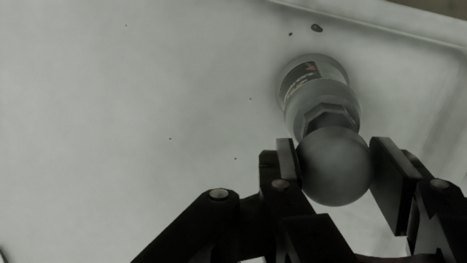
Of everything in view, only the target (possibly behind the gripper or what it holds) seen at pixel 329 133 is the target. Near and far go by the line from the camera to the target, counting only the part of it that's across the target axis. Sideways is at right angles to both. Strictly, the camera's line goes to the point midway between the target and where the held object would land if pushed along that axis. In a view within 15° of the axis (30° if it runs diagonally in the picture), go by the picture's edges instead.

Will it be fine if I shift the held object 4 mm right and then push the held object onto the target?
Not yet. Tilt the held object's tail end 3 degrees left and 4 degrees away from the camera, pivoting on its leading end. Then make that move, and guide it straight on.
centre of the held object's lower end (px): (331, 163)
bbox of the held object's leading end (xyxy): [292, 126, 371, 198]
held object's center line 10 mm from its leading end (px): (336, 173)
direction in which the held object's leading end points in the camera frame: [0.04, -0.32, 0.95]
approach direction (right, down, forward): [0.05, -0.39, 0.92]
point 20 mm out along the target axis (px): (337, 153)
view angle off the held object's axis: 25 degrees
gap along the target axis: 26 mm
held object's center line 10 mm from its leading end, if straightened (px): (335, 175)
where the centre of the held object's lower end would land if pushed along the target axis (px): (322, 137)
